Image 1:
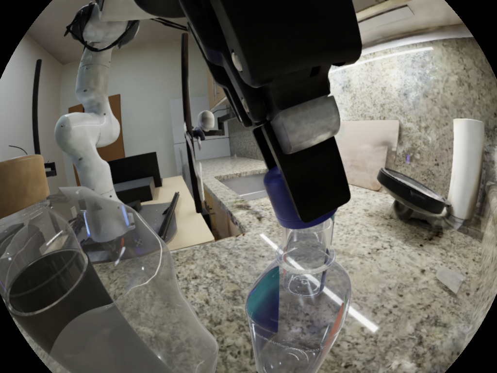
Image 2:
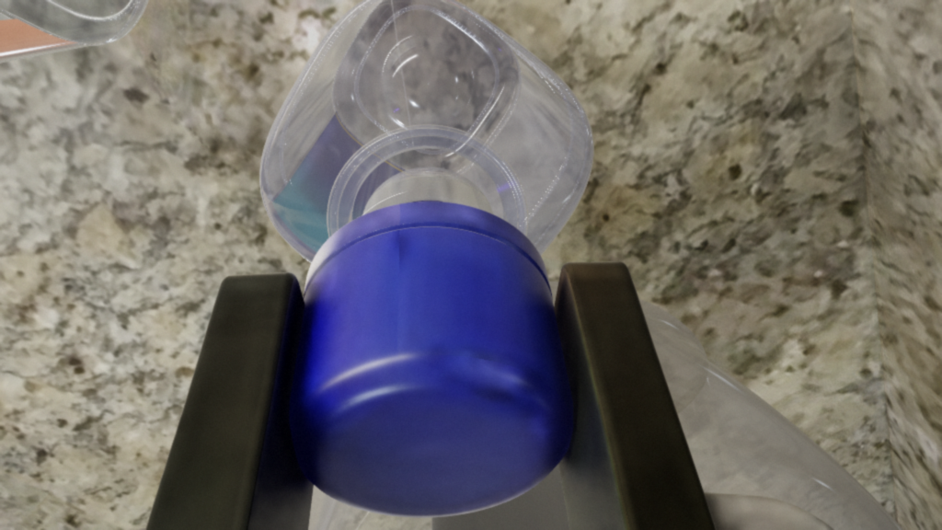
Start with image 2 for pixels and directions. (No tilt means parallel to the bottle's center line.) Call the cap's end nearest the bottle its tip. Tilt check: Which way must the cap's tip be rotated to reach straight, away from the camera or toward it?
The tip must be rotated 18° away from the camera.
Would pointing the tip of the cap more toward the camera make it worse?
Yes
